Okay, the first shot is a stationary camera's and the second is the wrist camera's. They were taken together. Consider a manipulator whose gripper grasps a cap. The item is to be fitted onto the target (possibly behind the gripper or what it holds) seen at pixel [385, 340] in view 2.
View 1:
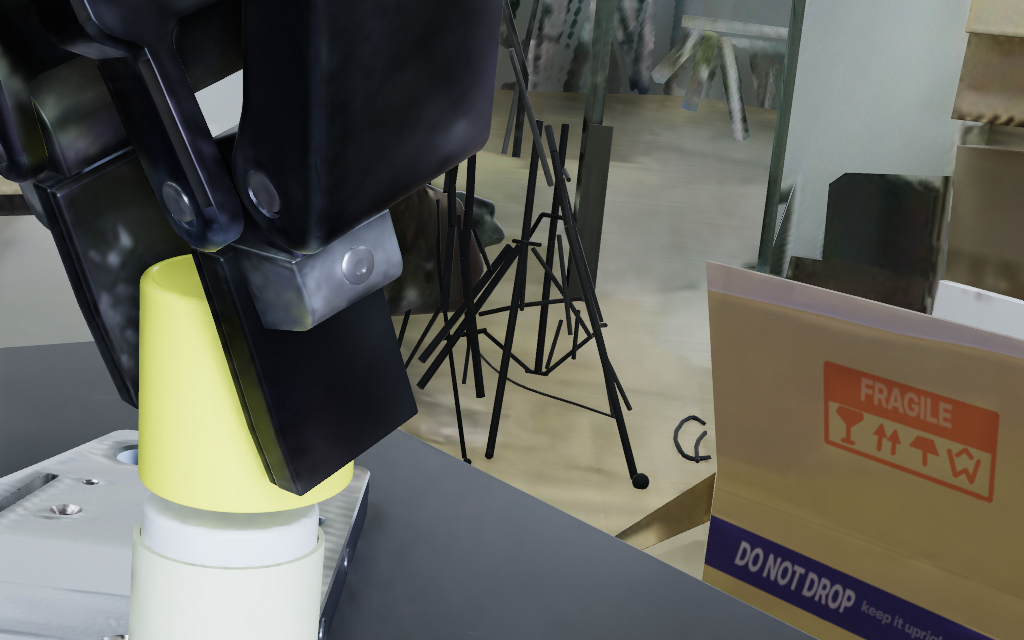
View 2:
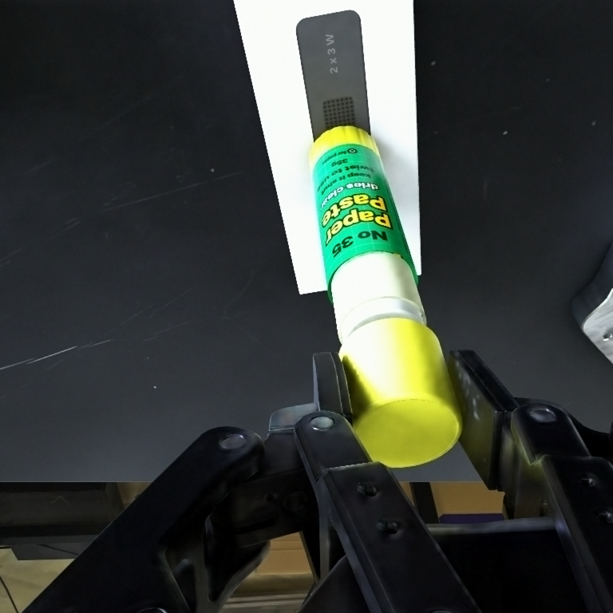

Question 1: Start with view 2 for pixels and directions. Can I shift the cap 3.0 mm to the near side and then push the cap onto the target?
No. Tilt the cap's back end 4.0° to the far side, pivoting on its leading end. Then make that move, and guide it straight on.
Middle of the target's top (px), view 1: (232, 500)
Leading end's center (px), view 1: (246, 470)
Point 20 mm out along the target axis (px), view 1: (240, 364)
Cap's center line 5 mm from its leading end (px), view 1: (247, 438)
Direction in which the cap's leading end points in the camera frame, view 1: [-0.07, 0.96, 0.28]
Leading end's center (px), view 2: (389, 356)
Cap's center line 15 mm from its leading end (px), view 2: (397, 394)
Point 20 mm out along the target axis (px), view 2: (397, 393)
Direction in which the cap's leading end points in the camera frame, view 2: [-0.04, -0.63, 0.77]
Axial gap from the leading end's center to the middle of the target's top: 3.7 mm
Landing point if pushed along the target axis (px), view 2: (387, 347)
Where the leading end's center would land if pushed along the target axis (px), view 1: (245, 495)
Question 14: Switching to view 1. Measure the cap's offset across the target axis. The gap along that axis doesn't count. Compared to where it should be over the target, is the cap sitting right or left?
right
